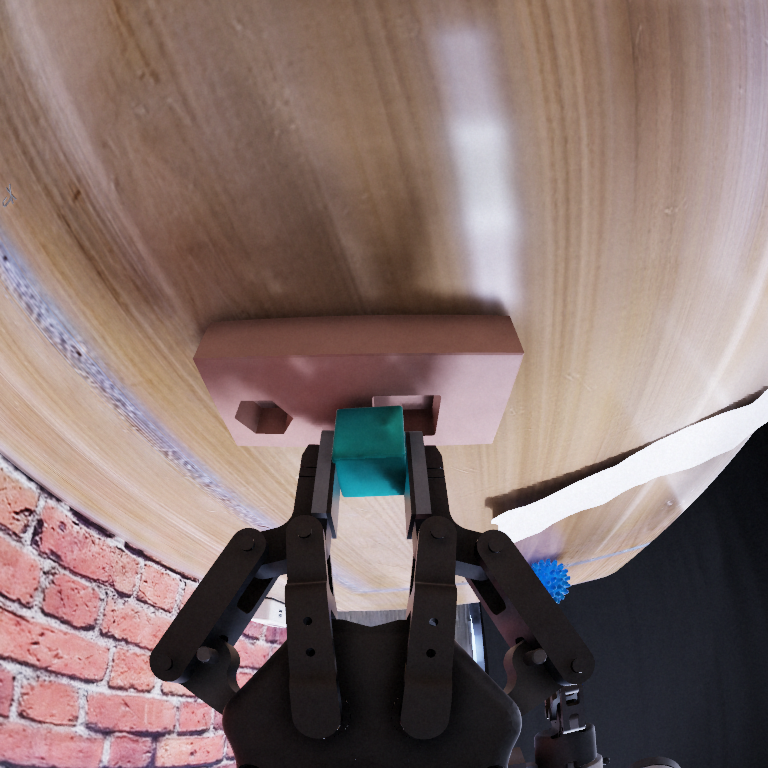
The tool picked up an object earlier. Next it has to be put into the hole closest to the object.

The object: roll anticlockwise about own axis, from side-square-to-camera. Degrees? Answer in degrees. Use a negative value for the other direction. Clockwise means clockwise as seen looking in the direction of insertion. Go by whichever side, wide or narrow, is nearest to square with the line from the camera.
6
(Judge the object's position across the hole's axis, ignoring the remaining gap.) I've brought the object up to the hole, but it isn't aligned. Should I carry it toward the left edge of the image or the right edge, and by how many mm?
The right edge, 14 mm
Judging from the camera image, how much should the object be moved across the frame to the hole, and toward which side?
14 mm toward the right
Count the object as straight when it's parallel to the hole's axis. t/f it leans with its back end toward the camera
true
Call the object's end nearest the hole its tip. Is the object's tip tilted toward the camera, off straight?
No.
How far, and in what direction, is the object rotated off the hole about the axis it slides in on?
3 degrees counterclockwise
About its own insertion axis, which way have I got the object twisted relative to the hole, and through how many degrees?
Counterclockwise, through 3 degrees.
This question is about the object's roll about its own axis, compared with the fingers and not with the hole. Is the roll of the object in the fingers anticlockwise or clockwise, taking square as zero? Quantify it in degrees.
anticlockwise, 5°
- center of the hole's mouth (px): (405, 417)
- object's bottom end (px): (372, 428)
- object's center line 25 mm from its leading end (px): (371, 477)
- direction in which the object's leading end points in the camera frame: [-0.01, -0.66, 0.75]
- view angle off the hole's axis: 53°
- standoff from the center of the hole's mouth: 4 mm
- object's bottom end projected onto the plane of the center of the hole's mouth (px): (372, 420)
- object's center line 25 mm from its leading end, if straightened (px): (371, 481)
